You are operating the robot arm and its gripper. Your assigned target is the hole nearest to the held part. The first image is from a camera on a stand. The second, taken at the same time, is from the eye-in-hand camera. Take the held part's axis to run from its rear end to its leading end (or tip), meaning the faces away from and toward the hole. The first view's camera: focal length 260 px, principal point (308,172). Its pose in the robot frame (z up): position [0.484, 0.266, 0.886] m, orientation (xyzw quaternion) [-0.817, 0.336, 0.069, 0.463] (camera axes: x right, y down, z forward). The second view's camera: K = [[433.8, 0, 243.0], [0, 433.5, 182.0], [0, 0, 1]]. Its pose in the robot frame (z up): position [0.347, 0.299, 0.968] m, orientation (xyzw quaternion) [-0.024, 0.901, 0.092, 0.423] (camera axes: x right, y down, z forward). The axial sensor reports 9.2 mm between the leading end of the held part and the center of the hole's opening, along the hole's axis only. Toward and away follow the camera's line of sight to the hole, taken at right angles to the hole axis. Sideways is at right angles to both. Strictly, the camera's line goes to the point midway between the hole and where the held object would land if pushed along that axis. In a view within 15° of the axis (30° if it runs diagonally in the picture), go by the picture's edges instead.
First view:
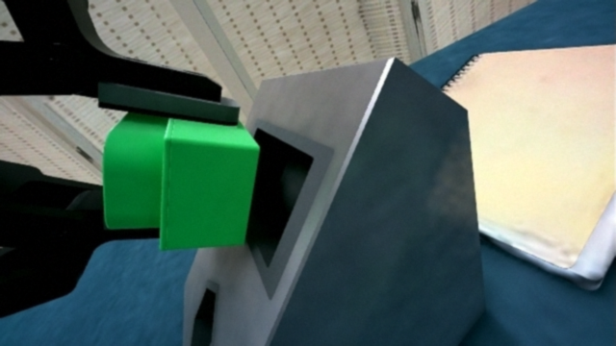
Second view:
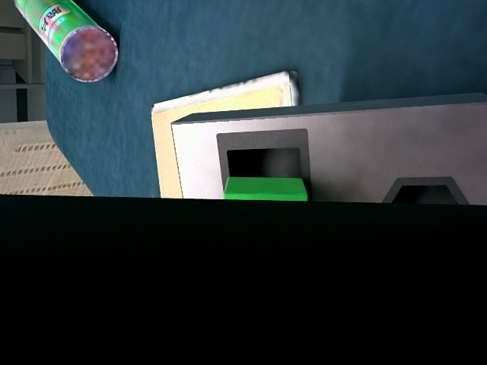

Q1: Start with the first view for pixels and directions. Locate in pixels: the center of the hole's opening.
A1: (261,179)
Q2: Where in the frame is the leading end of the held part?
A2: (234,161)
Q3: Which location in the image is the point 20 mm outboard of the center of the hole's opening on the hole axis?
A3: (206,162)
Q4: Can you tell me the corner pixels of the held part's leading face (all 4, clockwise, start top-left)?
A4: (228,106), (260,147), (244,246), (221,168)
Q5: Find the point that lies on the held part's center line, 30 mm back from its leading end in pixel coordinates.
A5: (144,154)
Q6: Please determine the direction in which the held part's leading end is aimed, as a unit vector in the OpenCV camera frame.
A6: [0.90, 0.06, 0.44]
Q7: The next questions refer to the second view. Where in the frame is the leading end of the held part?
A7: (263,246)
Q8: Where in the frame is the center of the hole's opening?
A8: (268,217)
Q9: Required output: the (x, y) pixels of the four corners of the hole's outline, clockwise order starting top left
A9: (226,150), (299,147), (309,281), (242,278)
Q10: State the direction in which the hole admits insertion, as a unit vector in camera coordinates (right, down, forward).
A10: [0.27, -0.31, 0.91]
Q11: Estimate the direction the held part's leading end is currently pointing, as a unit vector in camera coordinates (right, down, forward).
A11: [0.03, -0.28, 0.96]
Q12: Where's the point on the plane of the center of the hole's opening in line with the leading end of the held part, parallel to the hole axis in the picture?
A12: (267,237)
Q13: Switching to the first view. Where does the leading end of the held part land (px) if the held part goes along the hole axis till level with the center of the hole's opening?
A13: (256,168)
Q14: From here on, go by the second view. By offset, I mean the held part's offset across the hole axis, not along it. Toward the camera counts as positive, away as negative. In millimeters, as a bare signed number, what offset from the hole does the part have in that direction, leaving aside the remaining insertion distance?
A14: -9.4
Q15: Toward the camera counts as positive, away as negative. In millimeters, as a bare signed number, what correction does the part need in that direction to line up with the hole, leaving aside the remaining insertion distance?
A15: 9.4
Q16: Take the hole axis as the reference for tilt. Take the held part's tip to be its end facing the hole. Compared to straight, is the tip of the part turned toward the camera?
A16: No
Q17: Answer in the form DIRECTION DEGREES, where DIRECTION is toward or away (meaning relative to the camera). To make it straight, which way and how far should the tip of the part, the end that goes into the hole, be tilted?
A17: toward 8
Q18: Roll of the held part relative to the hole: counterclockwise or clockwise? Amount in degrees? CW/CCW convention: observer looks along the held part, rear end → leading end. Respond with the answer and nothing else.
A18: clockwise, 7°
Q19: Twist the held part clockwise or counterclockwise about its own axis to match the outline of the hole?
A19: counterclockwise
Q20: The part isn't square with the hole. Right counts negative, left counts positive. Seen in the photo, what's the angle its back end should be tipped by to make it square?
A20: 11°
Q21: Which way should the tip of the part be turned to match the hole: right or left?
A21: Right
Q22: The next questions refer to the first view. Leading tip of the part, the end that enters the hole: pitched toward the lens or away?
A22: Toward the lens
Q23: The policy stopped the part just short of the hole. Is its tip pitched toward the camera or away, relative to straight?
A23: Its tip is pitched toward the camera.
